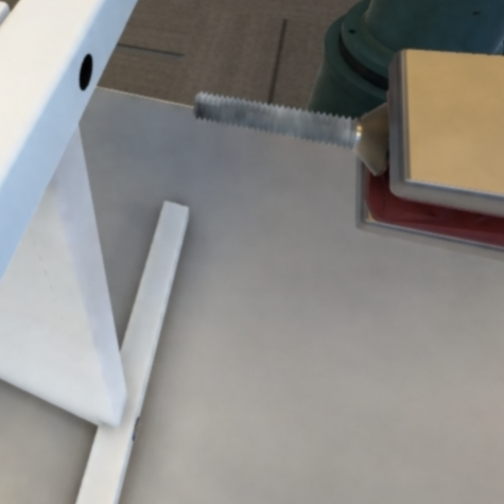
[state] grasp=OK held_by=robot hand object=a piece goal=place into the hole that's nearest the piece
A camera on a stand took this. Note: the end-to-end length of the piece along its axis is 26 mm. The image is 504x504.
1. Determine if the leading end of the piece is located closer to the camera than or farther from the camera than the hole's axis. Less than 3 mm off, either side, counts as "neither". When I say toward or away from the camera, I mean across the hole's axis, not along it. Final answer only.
farther
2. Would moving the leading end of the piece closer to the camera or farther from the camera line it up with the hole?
closer
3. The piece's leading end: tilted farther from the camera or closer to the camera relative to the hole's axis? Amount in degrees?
farther, 1.1°
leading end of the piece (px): (195, 104)
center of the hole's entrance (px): (86, 72)
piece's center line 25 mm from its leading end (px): (379, 138)
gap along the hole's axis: 17.7 mm
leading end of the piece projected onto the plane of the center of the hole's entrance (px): (92, 85)
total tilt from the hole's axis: 1.1°
